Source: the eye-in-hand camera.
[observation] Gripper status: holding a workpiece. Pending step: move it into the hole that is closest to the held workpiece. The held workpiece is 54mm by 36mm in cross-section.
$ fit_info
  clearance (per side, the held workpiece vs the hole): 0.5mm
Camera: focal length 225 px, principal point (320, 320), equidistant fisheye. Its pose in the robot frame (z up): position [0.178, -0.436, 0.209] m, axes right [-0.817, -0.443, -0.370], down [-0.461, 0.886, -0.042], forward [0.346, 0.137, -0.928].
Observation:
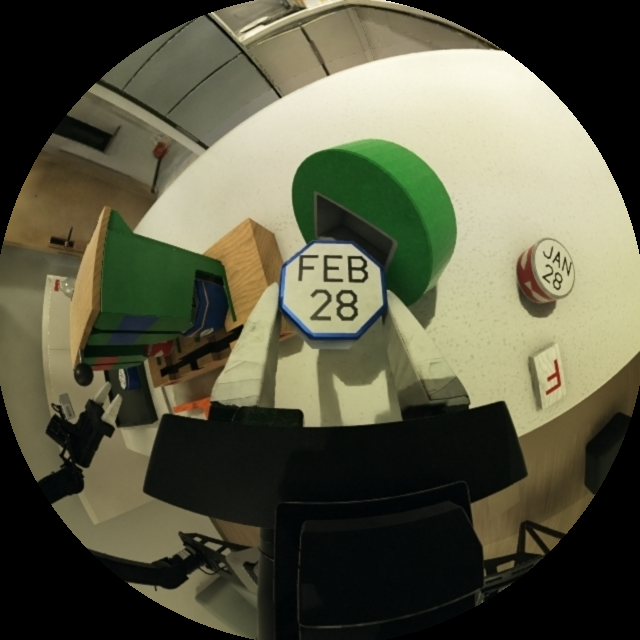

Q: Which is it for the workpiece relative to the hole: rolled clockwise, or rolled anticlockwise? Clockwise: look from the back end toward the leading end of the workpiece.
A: clockwise
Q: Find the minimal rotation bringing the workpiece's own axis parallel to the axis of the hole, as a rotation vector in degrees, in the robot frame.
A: [7, -2, 0]
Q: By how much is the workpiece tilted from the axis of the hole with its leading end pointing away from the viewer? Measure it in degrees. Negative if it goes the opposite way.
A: -6
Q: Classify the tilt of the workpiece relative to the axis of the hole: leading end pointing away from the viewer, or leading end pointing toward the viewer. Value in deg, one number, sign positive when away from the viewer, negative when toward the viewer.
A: -6
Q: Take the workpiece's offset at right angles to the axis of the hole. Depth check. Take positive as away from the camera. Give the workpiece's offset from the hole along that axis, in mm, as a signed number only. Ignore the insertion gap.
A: +2.4
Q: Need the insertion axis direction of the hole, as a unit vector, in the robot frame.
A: [-0.20, -0.83, -0.51]
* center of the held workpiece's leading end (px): (363, 268)
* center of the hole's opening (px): (348, 238)
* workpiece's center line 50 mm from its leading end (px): (302, 325)
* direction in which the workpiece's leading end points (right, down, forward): [0.71, -0.68, 0.18]
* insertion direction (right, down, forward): [0.72, -0.63, 0.30]
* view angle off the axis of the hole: 54 deg
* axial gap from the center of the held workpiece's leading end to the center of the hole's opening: 3.6 mm
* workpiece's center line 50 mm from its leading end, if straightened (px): (300, 320)
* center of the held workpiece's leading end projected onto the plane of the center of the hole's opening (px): (366, 265)
